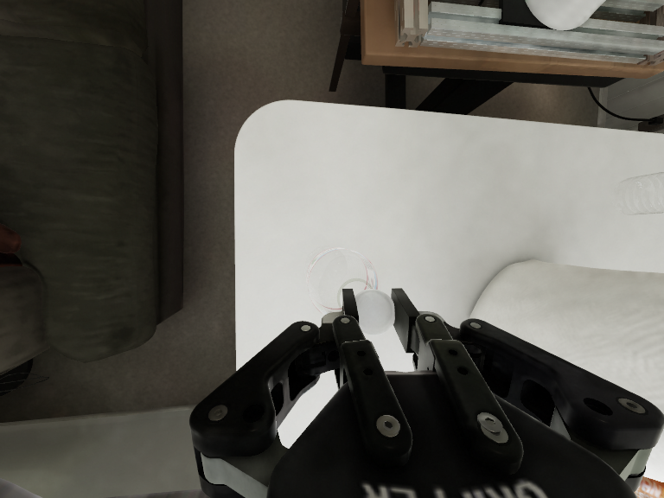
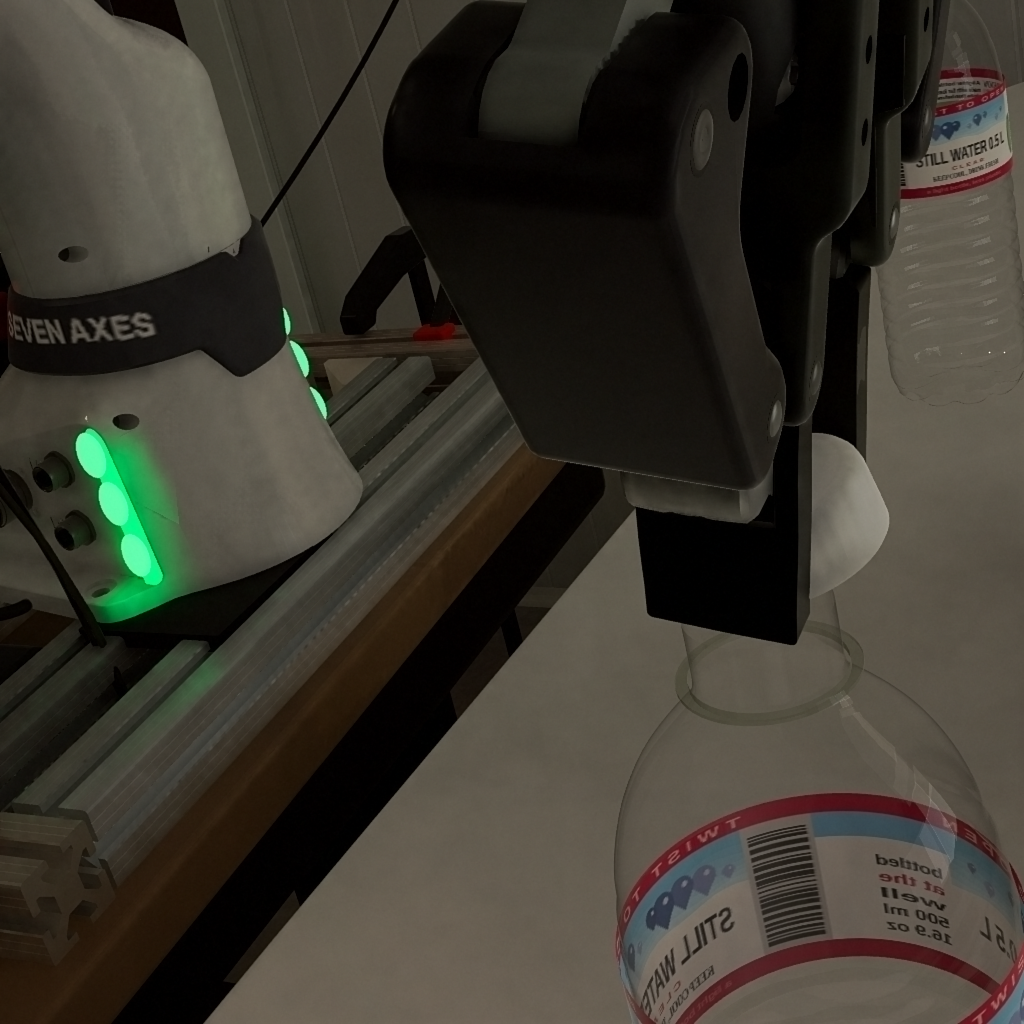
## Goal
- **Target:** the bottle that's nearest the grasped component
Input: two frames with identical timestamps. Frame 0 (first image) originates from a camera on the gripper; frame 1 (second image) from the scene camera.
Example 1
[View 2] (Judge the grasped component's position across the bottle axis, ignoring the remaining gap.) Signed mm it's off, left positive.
-7 mm
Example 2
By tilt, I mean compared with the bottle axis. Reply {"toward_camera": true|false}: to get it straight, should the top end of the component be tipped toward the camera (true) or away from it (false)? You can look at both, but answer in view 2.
{"toward_camera": false}
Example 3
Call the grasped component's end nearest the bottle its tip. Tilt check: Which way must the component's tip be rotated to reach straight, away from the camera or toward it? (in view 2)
The tip must be rotated 3° toward the camera.
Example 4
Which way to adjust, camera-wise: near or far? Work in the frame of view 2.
Near.
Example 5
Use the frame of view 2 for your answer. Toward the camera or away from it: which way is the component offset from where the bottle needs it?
Away
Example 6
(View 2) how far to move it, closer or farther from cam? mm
closer, 4 mm
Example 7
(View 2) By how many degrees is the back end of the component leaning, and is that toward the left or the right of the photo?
13°, toward the left.
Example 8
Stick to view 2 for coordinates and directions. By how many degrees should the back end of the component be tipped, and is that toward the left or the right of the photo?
13°, toward the right.
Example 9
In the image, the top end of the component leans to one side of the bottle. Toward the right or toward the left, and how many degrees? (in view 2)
Toward the left, 13°
